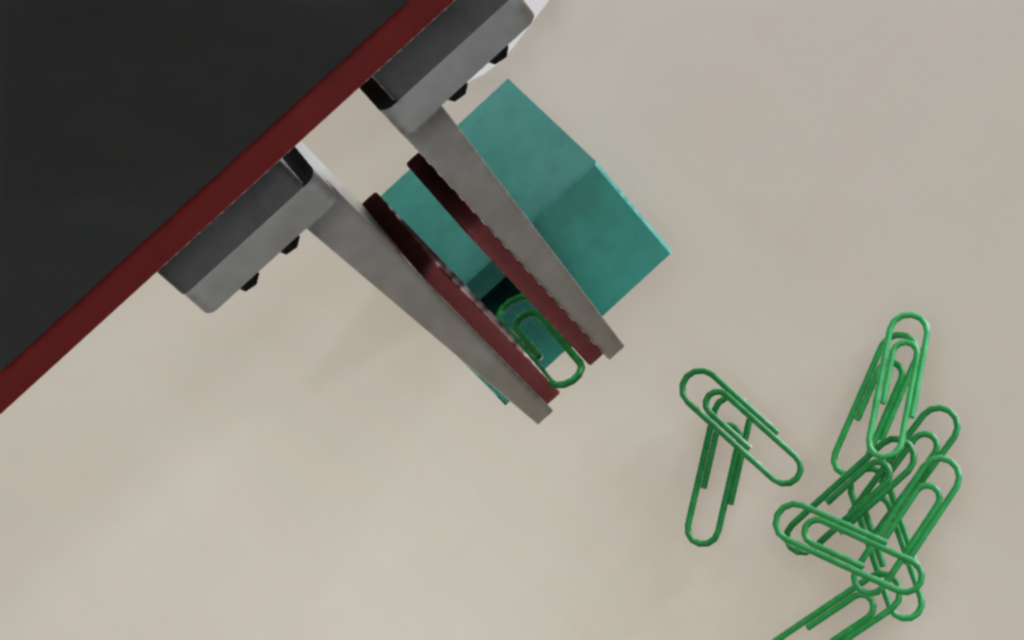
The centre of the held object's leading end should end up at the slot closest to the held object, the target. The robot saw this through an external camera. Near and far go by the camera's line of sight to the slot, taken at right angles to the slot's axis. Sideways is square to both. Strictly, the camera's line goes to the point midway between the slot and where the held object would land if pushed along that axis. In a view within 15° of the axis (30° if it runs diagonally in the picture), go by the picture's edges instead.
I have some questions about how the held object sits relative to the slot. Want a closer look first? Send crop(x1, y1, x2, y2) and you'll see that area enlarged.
crop(440, 250, 600, 410)
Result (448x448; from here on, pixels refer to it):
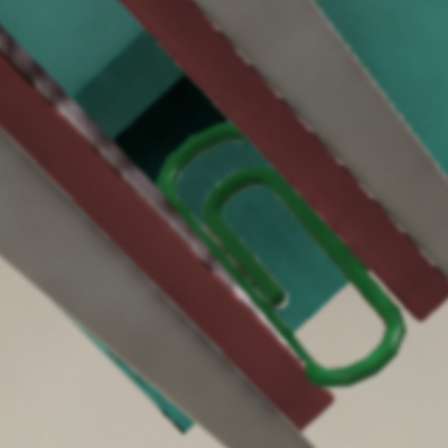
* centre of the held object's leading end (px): (191, 141)
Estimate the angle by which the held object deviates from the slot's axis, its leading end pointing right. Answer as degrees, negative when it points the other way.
1
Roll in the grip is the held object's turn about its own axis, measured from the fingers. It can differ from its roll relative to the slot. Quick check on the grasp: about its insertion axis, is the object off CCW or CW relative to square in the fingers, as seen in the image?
CW
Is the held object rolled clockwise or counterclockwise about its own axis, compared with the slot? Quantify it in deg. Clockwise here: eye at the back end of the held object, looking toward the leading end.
clockwise, 10°
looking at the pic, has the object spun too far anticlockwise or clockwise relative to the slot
clockwise
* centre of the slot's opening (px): (152, 147)
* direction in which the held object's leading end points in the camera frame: [-0.38, -0.45, 0.81]
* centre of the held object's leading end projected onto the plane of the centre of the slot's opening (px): (176, 124)
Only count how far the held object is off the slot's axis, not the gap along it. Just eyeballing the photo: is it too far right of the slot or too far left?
It's too far right.
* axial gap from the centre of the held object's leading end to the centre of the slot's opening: 2.4 mm
